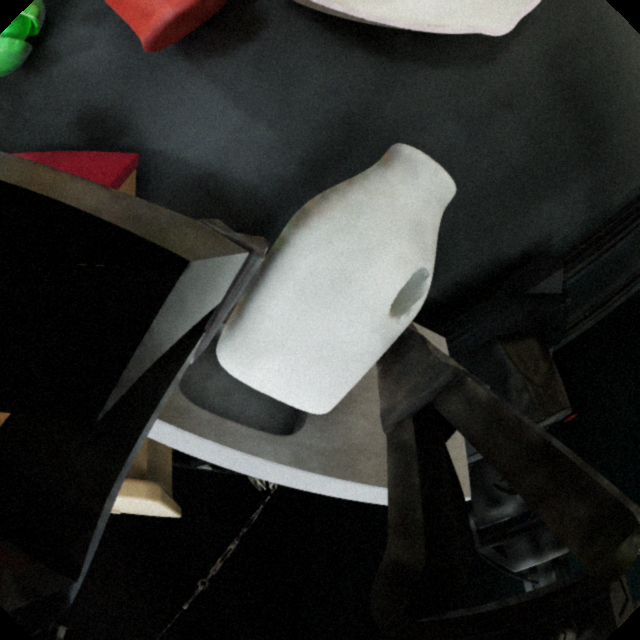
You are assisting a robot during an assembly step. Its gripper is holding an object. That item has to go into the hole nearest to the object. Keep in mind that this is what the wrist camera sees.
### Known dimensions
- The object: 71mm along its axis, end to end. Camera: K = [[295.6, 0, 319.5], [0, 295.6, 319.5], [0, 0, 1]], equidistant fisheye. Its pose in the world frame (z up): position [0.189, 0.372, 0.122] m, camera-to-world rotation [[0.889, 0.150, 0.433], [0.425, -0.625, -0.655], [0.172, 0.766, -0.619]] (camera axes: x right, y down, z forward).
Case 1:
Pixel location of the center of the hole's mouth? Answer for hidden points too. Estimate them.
(250, 375)
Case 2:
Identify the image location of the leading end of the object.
(276, 367)
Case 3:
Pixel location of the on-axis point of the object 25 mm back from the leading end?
(322, 304)
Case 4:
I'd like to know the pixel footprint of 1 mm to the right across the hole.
3.1
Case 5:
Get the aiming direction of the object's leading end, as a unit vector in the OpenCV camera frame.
[-0.56, 0.75, 0.36]
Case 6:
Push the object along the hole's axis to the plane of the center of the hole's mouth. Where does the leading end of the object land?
(268, 379)
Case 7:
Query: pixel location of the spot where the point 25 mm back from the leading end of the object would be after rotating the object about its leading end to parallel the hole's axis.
(308, 315)
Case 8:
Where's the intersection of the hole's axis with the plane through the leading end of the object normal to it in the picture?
(256, 363)
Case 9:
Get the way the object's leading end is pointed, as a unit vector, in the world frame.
[-0.24, -0.94, 0.25]
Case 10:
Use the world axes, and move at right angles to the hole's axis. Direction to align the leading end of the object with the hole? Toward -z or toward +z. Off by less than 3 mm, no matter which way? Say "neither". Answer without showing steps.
neither
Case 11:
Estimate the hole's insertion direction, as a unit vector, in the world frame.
[0.00, -1.00, 0.00]
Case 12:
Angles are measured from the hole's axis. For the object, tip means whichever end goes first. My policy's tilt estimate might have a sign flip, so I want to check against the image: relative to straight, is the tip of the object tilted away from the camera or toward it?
The tip is tilted toward the camera.
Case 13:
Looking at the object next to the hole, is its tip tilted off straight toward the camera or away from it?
Its tip is tilted off toward the camera.
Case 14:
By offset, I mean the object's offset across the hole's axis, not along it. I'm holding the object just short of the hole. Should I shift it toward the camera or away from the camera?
I should shift it toward the camera.
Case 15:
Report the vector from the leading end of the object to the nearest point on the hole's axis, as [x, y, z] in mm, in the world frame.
[-6.2, 0.0, -0.5]
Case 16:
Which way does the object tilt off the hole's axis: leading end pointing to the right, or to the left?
Left
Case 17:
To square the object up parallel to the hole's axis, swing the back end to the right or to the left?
Left
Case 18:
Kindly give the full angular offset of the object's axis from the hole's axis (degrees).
20
